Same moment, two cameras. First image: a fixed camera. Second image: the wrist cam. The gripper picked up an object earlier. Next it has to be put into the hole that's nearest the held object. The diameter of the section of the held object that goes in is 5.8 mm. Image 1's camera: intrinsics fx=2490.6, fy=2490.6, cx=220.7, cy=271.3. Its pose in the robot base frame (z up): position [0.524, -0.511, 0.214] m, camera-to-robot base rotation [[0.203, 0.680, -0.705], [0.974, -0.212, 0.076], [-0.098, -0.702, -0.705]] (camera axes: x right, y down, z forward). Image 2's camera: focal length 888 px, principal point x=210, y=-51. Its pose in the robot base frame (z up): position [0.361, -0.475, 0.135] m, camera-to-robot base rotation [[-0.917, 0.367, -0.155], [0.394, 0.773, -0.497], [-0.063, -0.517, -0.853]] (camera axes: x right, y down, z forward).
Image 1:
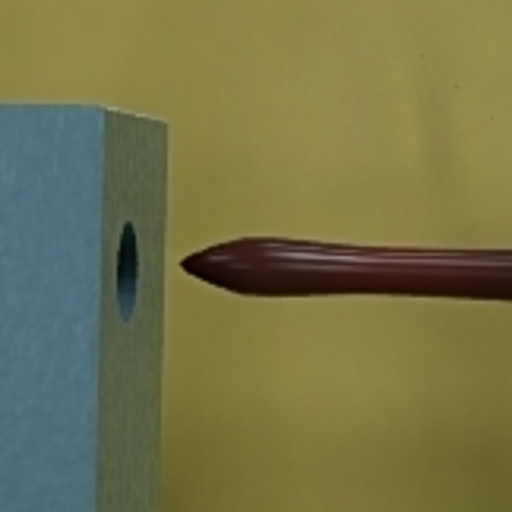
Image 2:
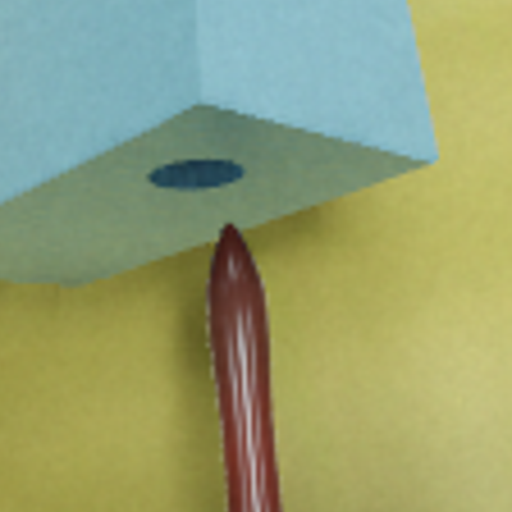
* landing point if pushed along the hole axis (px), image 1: x=134, y=262
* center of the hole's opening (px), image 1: x=127, y=271

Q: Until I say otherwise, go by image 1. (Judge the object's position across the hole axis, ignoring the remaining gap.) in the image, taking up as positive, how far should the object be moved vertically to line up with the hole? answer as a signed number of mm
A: -0.9 mm

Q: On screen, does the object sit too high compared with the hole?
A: Yes
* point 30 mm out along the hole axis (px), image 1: x=446, y=281
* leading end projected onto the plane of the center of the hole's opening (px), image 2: x=225, y=177
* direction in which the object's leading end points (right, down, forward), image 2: [-0.08, -0.86, 0.50]
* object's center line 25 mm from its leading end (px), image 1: x=441, y=273
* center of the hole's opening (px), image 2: x=196, y=175
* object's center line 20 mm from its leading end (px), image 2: x=250, y=457
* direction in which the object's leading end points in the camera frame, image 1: [-0.99, -0.03, 0.13]

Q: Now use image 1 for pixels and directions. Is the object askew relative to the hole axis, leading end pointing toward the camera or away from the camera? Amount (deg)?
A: toward, 2°
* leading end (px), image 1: x=178, y=264

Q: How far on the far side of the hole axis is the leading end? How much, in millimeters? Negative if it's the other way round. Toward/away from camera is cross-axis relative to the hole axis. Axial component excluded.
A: 3.1
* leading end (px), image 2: x=228, y=221

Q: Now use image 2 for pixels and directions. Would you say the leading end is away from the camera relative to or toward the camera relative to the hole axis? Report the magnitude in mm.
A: away, 1.5 mm

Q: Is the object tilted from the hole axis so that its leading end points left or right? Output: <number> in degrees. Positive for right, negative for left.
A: -1

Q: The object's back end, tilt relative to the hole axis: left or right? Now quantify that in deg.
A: right, 1°
